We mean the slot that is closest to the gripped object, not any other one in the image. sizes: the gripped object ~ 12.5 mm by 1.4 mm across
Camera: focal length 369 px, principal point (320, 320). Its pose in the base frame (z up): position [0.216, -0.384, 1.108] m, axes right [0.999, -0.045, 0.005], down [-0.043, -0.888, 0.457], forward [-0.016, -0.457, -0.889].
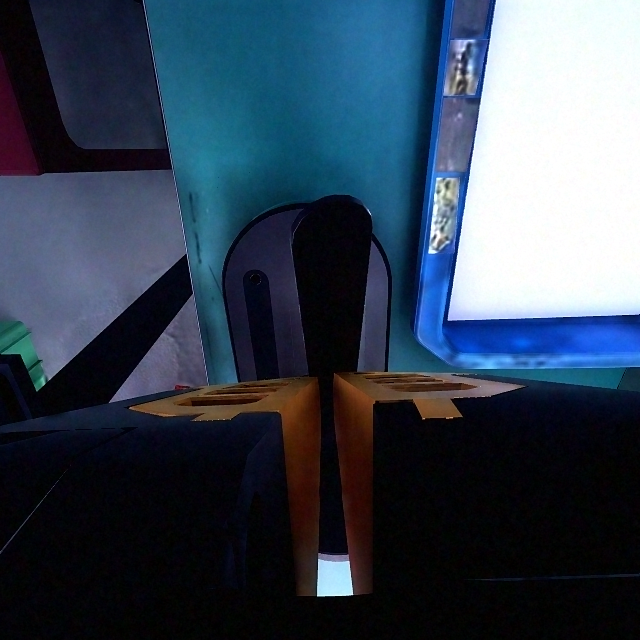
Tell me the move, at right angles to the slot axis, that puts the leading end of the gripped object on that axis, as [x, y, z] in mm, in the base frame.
[0.3, -2.0, 4.5]
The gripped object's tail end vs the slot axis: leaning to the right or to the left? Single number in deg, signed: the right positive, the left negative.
0
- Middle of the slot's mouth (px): (335, 464)
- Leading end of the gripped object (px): (334, 442)
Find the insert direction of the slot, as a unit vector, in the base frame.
[0.00, -0.91, -0.41]
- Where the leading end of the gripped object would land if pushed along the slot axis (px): (334, 452)
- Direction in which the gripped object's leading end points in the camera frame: [0.03, 0.56, 0.83]
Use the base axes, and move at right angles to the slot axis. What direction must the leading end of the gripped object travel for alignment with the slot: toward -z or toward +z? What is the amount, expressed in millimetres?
+z, 4.5 mm
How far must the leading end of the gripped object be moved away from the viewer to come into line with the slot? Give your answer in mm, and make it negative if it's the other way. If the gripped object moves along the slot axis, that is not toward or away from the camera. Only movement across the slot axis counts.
-4.9
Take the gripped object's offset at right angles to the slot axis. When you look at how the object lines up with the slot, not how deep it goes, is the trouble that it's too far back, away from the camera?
Yes
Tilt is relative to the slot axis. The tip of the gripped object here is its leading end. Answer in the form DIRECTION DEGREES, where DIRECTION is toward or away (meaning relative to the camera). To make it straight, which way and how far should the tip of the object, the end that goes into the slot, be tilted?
toward 5
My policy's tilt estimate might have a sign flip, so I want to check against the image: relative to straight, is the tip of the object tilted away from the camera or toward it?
The tip is tilted away from the camera.
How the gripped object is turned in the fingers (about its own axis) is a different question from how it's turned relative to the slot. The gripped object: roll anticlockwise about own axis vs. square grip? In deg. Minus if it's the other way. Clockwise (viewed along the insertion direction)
14
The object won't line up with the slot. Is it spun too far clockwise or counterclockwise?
It's spun 14° too far counterclockwise.
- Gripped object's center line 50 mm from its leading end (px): (333, 392)
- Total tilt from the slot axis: 5°
